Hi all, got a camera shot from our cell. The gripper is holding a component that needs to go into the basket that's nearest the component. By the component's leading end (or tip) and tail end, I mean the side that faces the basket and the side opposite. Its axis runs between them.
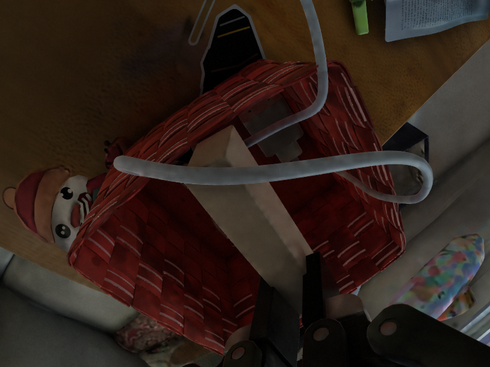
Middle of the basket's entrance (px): (266, 249)
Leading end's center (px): (266, 211)
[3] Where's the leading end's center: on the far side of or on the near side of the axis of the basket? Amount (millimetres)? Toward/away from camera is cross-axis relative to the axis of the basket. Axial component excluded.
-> Near side, 26.8 mm
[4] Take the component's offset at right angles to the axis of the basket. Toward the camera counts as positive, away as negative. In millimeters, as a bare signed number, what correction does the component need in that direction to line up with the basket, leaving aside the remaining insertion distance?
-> -26.8
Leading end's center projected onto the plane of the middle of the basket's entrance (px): (261, 200)
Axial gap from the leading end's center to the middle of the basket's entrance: 8.3 mm
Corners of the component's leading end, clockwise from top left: (196, 144), (232, 123), (320, 262), (291, 274)
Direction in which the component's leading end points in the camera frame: [-0.12, -0.63, 0.76]
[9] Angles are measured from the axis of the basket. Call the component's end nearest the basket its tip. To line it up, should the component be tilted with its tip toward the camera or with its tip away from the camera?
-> Tilt it 4° with its tip toward the camera.
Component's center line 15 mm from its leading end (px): (267, 236)
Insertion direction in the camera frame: [-0.37, -0.60, 0.71]
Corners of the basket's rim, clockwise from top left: (71, 249), (328, 55), (403, 246), (238, 352)
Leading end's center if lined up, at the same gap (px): (271, 261)
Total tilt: 15°
